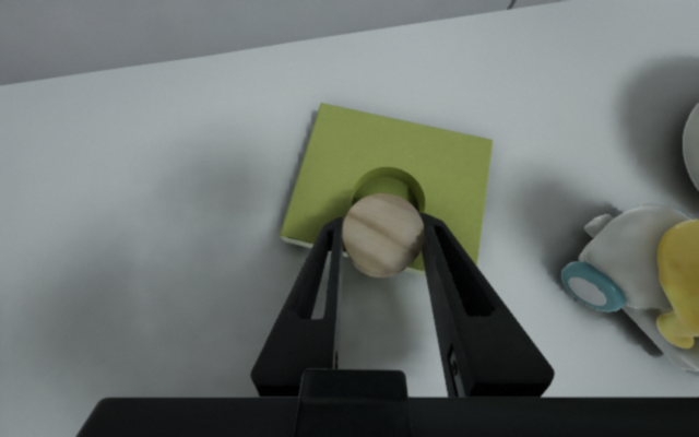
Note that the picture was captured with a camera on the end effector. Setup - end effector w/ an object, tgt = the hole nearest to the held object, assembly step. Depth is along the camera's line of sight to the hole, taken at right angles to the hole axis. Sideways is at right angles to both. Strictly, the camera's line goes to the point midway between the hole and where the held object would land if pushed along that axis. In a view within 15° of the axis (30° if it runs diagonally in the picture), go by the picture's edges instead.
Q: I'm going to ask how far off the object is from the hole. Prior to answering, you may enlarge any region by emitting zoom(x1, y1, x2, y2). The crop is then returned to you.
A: zoom(220, 160, 480, 420)
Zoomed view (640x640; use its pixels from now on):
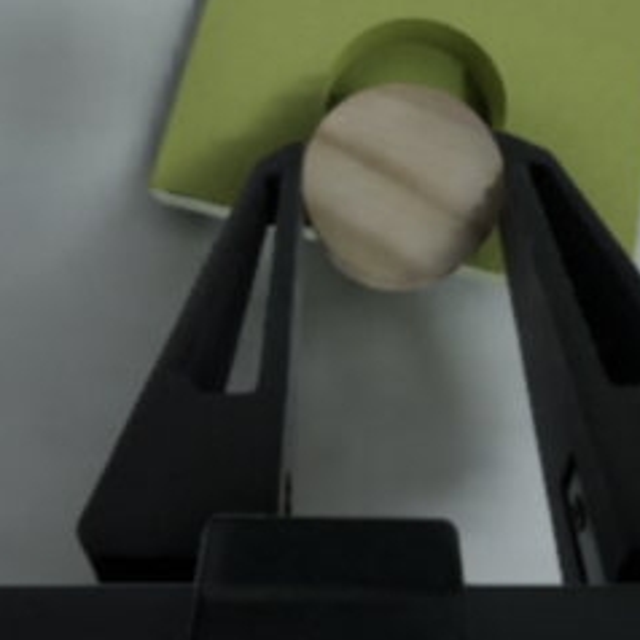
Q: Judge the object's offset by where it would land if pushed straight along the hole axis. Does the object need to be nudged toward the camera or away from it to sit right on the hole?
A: Away from it
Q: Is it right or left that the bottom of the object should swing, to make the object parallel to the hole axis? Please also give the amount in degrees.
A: 3.3° left
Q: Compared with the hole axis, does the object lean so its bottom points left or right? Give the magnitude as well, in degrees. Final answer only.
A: 3.3° right
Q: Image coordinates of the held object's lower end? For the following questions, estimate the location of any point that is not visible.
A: (395, 204)
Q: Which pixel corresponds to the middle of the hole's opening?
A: (415, 101)
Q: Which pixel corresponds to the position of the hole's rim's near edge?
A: (376, 181)
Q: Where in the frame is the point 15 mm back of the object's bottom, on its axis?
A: (400, 186)
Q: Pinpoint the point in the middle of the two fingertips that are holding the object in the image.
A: (398, 157)
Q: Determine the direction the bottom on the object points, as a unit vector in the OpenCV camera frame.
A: [0.05, 0.27, 0.96]
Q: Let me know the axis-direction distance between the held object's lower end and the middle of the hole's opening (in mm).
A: 6.7
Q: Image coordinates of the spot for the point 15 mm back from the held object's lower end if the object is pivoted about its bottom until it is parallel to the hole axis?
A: (406, 187)
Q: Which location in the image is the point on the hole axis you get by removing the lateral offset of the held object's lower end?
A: (420, 90)
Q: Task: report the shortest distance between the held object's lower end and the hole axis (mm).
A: 22.6
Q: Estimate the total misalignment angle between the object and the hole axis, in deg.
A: 3.6
